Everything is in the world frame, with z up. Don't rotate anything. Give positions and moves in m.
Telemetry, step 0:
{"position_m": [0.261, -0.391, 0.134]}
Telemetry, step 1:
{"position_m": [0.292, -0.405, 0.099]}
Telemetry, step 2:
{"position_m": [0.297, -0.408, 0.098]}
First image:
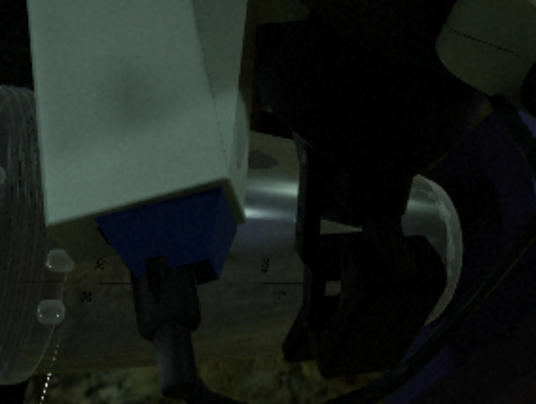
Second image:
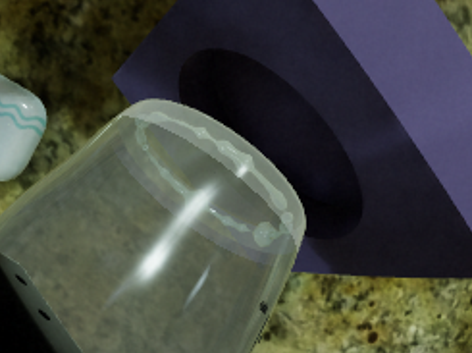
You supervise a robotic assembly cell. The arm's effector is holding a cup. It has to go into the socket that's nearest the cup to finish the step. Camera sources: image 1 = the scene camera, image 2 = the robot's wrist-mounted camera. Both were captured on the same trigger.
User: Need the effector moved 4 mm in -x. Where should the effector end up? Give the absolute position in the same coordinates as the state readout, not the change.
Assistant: [0.293, -0.408, 0.098]

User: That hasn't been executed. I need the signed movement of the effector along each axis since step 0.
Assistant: [0.036, -0.017, -0.036]
